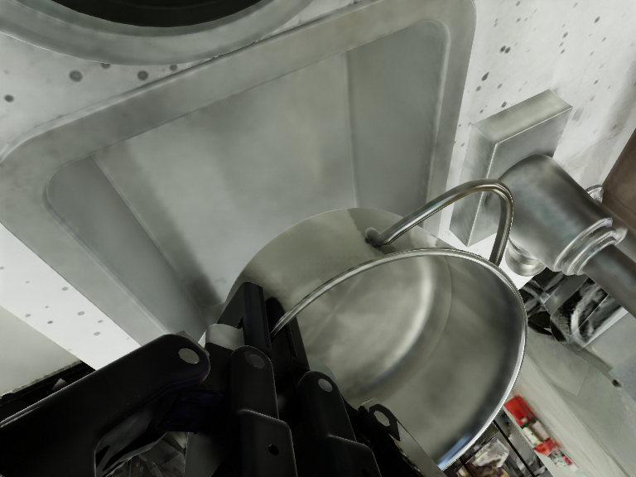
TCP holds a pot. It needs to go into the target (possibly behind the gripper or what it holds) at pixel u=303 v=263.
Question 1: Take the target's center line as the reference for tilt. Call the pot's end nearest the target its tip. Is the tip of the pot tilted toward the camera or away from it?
away
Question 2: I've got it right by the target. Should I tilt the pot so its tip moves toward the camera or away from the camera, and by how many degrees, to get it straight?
Tip toward the camera, 24°
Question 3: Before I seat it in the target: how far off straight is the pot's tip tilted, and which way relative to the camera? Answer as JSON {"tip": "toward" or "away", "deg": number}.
{"tip": "away", "deg": 24}
